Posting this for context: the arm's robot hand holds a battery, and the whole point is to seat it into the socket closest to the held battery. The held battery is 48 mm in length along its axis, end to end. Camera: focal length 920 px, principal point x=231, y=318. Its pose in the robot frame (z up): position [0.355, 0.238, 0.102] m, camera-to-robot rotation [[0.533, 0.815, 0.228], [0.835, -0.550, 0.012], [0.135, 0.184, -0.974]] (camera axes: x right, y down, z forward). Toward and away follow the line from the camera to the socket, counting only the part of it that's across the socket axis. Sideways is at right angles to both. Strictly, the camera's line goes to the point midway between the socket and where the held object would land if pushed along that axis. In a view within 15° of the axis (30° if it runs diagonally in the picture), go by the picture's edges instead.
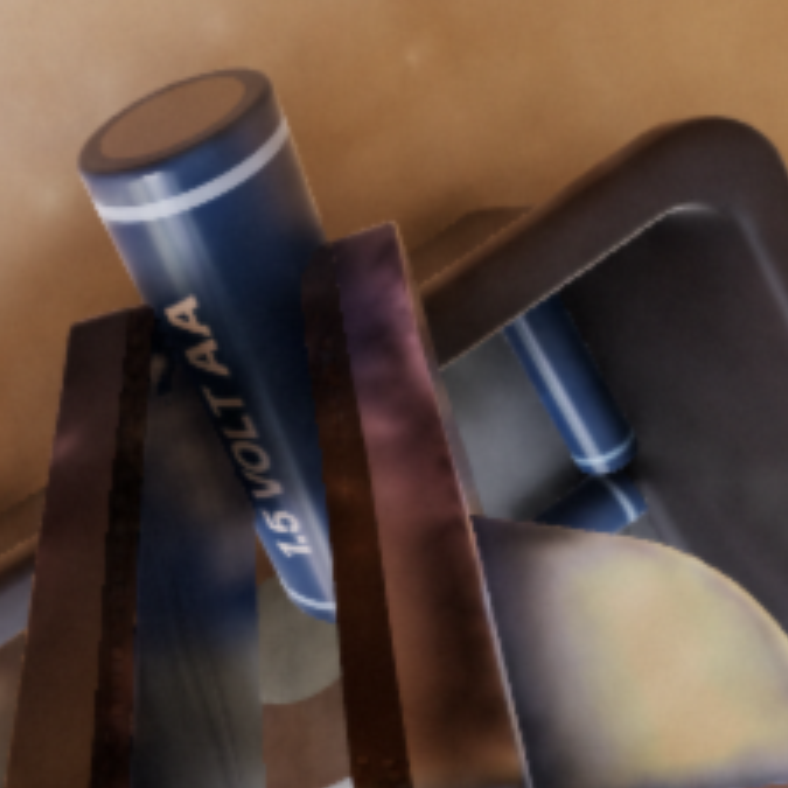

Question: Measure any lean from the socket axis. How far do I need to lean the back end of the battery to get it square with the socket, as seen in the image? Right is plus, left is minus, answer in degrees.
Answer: -7°

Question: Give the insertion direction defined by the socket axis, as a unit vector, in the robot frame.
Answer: [0.97, 0.00, -0.25]

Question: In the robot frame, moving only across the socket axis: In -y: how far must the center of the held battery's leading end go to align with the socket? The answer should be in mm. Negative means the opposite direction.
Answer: 8

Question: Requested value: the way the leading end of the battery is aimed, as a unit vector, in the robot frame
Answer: [0.93, -0.13, -0.33]

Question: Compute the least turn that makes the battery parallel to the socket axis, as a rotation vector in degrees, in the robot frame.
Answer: [2, -5, 7]

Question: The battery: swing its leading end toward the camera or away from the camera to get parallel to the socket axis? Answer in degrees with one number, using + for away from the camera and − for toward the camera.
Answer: -6

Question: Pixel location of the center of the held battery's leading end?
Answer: x=358, y=565

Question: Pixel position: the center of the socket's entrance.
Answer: x=296, y=627

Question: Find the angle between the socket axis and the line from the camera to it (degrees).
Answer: 45°

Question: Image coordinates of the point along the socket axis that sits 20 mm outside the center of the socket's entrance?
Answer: x=193, y=492

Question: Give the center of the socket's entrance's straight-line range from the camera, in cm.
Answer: 9.5 cm

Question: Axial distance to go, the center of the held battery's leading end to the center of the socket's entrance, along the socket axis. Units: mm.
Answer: 3 mm

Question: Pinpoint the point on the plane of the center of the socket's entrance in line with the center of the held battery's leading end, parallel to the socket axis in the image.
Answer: x=373, y=587
